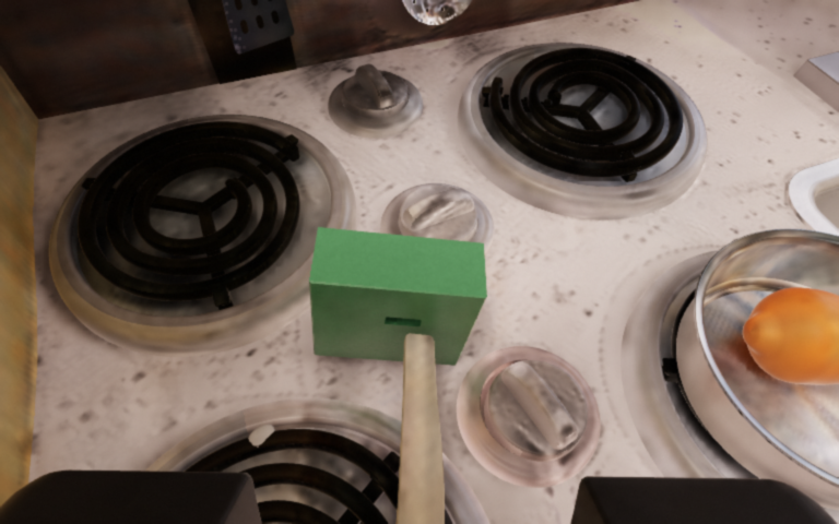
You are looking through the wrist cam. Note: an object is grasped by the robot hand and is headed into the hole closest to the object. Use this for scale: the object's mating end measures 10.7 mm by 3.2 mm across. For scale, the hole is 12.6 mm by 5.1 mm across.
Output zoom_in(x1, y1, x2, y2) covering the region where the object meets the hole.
zoom_in(300, 290, 490, 480)
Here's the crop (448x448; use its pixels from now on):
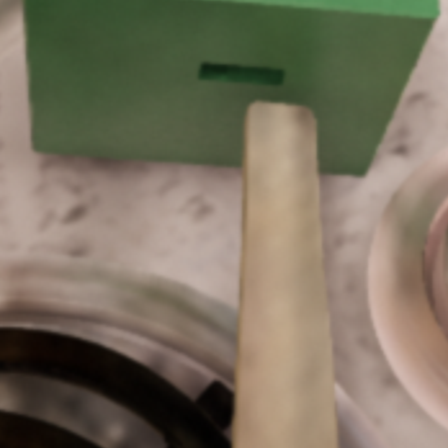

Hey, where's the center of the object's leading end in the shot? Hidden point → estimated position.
[279, 109]

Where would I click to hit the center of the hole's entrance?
[241, 74]

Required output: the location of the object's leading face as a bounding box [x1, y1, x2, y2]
[245, 100, 314, 118]

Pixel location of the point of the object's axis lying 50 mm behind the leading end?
[275, 441]

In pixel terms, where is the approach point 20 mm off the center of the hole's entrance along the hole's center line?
[236, 200]

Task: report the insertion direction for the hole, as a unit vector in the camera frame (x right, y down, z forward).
[0.02, -0.82, 0.58]

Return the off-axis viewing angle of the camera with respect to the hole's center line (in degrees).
61 degrees

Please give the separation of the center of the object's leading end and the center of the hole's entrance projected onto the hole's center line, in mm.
2.2 mm

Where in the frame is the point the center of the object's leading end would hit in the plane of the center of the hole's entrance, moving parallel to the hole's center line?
[280, 96]

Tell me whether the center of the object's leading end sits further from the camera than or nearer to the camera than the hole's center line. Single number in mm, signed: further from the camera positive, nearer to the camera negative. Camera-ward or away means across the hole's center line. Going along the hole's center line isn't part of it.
6.7

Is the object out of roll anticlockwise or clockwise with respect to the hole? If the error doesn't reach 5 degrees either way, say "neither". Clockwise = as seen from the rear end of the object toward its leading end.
neither

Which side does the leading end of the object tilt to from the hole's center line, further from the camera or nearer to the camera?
further

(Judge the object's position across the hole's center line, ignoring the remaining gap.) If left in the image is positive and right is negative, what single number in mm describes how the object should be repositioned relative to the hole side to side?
+5.9 mm

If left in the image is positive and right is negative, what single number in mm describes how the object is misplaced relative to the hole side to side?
-5.9 mm
